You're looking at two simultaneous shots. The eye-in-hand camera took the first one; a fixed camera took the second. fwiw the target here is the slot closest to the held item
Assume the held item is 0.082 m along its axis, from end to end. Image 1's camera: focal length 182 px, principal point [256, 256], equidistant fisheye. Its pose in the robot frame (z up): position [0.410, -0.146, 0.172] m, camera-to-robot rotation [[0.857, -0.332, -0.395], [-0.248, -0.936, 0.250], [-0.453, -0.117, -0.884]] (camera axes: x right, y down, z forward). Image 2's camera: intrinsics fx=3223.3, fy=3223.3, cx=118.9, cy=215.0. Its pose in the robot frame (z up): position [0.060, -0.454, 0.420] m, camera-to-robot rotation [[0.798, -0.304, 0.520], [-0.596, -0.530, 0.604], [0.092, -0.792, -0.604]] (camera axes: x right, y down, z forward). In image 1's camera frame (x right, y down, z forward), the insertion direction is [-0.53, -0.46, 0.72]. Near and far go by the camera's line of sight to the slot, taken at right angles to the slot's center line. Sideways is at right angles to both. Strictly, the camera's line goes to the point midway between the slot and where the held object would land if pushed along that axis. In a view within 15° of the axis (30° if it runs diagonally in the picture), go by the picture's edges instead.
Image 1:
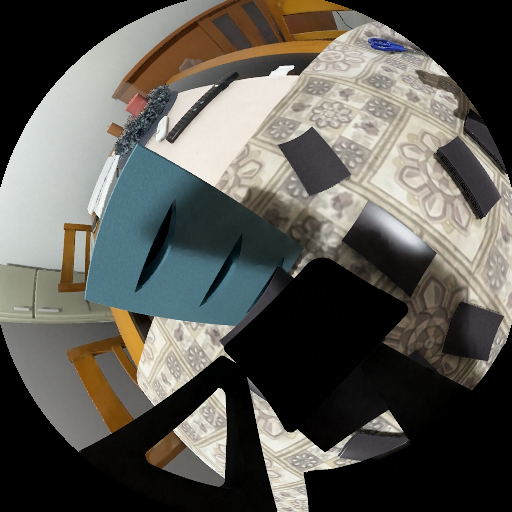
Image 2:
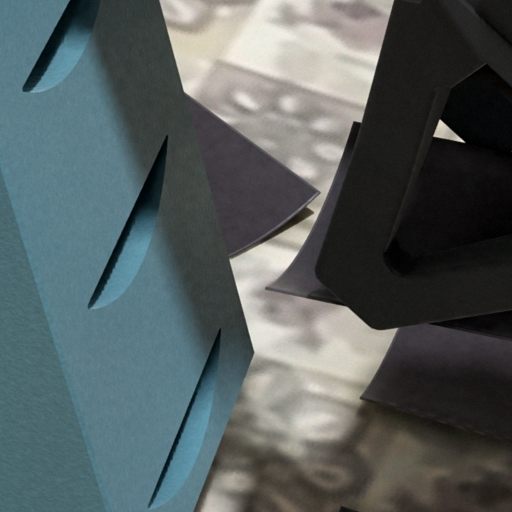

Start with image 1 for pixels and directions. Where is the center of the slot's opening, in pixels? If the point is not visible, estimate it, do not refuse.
[224, 274]

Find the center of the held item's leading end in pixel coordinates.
[249, 307]

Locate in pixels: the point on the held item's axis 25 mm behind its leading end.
[285, 346]

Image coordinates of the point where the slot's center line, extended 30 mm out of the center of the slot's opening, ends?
[249, 307]

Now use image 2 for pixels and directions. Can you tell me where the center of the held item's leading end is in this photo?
[310, 217]

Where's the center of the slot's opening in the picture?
[135, 239]

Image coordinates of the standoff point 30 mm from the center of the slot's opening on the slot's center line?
[302, 229]

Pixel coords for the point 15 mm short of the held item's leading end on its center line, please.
[396, 235]

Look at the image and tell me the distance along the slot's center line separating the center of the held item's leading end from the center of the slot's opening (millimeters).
31.6

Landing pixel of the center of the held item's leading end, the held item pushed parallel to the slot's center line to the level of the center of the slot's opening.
[134, 228]

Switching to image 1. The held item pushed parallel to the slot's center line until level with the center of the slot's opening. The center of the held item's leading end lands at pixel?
[222, 272]

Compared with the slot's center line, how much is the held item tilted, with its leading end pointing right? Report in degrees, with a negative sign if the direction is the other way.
-3

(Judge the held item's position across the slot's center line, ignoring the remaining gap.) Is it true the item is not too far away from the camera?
Yes

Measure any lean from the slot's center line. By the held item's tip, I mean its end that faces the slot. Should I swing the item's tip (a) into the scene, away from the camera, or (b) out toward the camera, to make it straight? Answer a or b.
a
